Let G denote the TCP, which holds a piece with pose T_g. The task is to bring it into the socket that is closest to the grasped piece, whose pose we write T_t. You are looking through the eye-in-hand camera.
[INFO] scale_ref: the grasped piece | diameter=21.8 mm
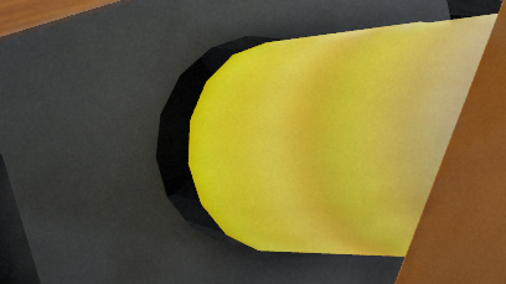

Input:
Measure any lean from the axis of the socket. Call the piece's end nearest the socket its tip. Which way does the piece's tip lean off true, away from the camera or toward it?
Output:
Toward
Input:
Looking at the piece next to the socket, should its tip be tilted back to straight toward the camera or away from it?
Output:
Its tip should be tilted back away from the camera.
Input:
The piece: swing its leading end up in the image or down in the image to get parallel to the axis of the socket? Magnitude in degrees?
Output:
8° up
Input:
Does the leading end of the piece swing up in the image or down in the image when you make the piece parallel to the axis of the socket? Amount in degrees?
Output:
8° up
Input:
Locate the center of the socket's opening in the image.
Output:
(255, 140)
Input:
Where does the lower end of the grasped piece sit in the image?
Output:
(277, 146)
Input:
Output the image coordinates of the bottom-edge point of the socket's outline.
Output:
(232, 245)
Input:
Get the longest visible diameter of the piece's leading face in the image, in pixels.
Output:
209
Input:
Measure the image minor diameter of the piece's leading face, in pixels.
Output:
173
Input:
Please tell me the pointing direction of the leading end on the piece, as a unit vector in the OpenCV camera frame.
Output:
[-0.71, 0.08, 0.70]
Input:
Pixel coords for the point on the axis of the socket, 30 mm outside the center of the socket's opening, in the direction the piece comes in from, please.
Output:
(411, 171)
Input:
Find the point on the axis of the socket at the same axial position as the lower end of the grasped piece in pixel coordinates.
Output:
(275, 144)
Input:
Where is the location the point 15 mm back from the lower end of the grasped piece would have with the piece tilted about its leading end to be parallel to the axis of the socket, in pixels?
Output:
(352, 161)
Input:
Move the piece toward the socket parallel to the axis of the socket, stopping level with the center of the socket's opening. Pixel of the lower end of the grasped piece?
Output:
(257, 142)
